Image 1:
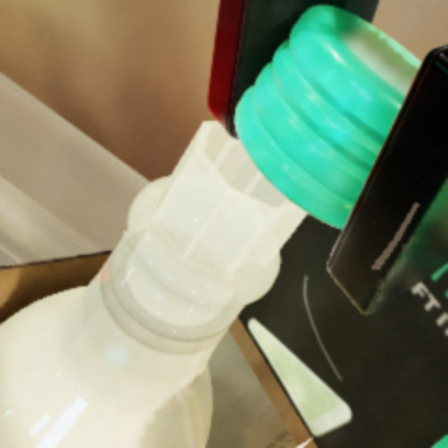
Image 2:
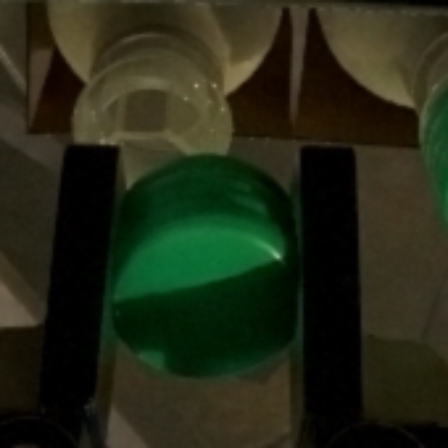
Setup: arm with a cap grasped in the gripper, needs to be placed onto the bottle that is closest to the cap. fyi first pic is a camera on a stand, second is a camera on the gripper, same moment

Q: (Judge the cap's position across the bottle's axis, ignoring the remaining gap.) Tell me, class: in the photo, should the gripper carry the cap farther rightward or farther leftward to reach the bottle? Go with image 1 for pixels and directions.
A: It should carry it farther leftward.
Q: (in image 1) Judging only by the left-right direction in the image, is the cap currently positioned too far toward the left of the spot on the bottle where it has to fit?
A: No
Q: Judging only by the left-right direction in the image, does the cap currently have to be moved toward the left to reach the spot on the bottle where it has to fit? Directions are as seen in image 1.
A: Yes
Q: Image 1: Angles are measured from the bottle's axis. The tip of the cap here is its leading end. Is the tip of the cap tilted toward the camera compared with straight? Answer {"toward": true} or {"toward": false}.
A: {"toward": true}
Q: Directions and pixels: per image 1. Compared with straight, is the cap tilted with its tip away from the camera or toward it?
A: It's tilted with its tip toward the camera.
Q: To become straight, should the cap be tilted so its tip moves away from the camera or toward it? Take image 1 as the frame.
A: It should be tilted so its tip moves away from the camera.
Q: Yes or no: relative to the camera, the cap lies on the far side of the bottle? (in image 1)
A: No
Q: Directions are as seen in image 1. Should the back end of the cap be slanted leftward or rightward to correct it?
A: It should be slanted leftward.
